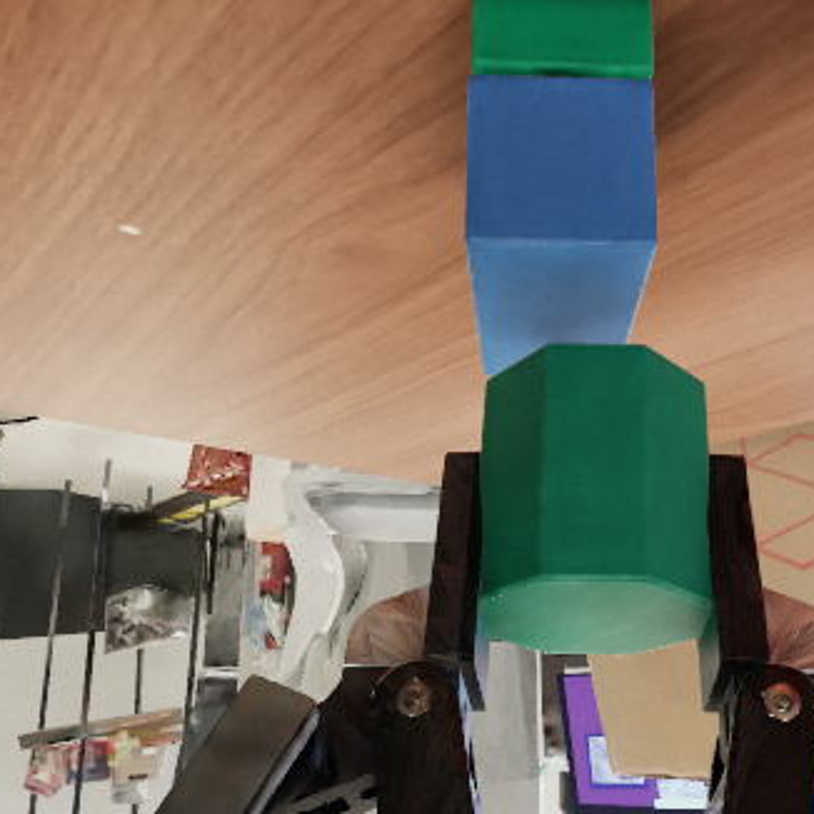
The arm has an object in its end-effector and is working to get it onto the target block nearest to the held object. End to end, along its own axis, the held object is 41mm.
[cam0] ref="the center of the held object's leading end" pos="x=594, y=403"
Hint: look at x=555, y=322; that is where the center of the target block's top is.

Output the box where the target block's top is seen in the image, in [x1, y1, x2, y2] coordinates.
[463, 241, 659, 379]

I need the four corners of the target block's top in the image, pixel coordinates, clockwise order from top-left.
x=463, y=241, x=659, y=245, x=619, y=379, x=482, y=377

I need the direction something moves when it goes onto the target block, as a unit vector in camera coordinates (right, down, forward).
[-0.01, -0.97, 0.23]

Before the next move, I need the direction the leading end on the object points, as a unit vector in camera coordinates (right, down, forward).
[0.00, -0.89, 0.46]

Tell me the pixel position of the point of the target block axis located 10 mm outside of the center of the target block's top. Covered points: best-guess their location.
x=556, y=374

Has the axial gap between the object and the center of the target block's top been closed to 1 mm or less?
no

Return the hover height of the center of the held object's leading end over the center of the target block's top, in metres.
0.0154

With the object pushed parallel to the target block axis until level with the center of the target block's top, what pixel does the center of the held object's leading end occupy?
x=593, y=323

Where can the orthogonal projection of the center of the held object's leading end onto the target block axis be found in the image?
x=556, y=403

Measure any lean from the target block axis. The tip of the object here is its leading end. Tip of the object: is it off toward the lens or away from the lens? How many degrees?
Away from the lens, 14°

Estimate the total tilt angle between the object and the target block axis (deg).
14
